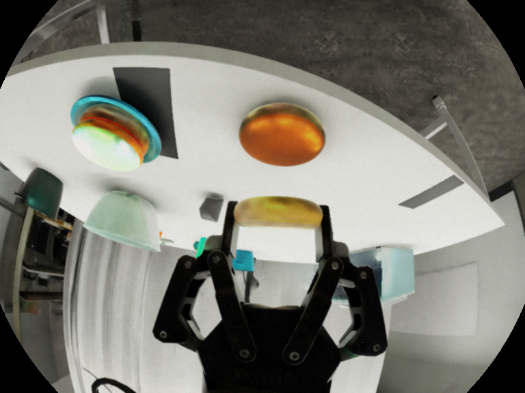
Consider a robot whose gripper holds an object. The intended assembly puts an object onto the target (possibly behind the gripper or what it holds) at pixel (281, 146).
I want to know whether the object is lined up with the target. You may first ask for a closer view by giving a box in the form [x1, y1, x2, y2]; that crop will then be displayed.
[190, 100, 360, 270]
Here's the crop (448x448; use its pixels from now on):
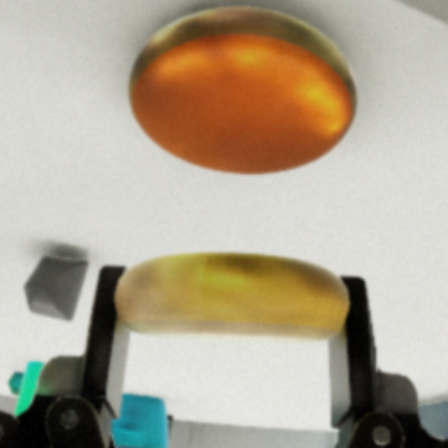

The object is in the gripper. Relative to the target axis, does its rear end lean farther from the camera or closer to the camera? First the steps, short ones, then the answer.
If it were straight, the object would be seen about 67° from end-on
It's seen about 79° from end-on
Its rear end leans 79 - 67 = 12° farther from the camera, so its leading end points closer to the camera
=> Farther

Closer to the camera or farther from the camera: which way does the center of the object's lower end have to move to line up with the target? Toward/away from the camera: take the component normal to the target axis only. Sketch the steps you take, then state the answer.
Leading end at (236, 269), target at (240, 121)
Gap along the axis ≈ 38.0 mm
Pushed straight on, it lands at (239, 156)
Its miss has a component of 34.7 px farther from the camera
Scale that way ≈ 2.04 px/mm
Offset = 34.7 / 2.04 = 17.0 mm
=> Closer

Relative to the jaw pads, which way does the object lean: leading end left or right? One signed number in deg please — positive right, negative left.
0

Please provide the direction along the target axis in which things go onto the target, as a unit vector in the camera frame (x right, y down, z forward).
[0.07, -0.91, 0.41]

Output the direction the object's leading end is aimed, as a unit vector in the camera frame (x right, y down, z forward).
[0.06, -0.98, 0.21]

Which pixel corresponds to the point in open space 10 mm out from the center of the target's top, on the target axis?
(239, 149)

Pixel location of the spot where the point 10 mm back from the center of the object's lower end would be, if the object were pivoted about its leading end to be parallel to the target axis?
(234, 304)
